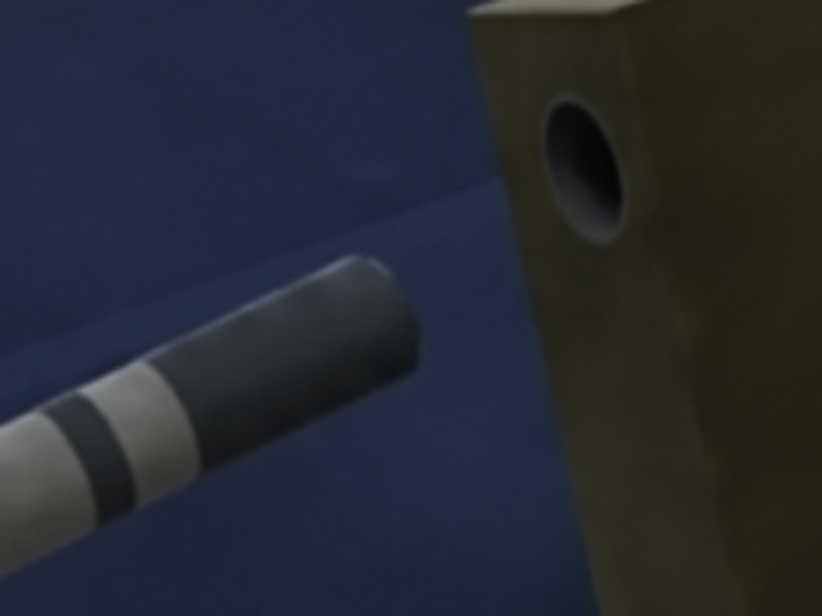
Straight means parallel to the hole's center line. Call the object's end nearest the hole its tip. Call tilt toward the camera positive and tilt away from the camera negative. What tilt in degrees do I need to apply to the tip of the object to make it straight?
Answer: +3°
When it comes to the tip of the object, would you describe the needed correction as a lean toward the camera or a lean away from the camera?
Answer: Toward
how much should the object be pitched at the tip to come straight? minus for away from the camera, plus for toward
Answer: +3°
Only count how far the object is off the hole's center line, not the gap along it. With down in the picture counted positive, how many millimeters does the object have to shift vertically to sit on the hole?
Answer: -5.1 mm
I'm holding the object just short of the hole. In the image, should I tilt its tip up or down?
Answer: Down
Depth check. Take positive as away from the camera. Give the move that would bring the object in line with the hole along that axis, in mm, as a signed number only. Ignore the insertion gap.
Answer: -4.6
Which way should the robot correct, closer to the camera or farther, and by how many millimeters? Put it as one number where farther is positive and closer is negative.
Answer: -4.6 mm
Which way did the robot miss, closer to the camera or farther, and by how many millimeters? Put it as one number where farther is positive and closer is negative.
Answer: +4.6 mm
